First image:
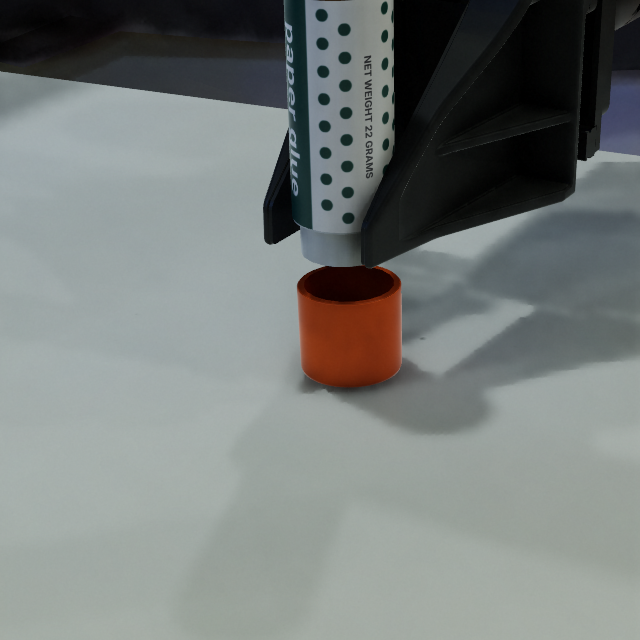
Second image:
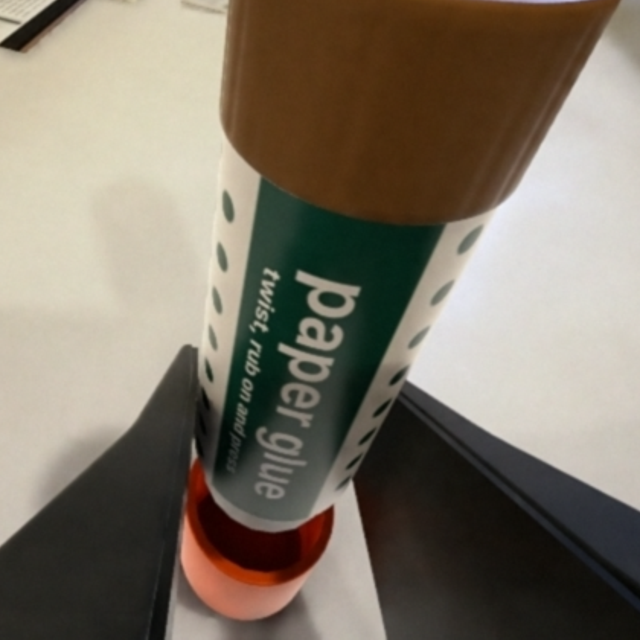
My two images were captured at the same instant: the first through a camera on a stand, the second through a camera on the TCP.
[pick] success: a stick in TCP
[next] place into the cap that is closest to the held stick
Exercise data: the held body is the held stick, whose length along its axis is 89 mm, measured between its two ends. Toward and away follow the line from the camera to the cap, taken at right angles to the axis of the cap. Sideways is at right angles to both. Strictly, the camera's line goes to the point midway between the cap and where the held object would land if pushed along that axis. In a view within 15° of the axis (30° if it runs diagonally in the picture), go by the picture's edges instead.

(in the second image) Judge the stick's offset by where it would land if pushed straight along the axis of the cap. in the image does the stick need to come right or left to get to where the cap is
right
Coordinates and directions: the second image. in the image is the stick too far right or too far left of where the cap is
too far left
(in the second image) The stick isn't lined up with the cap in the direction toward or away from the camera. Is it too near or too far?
Too far
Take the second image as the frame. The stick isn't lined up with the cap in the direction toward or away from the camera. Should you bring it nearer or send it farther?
Nearer
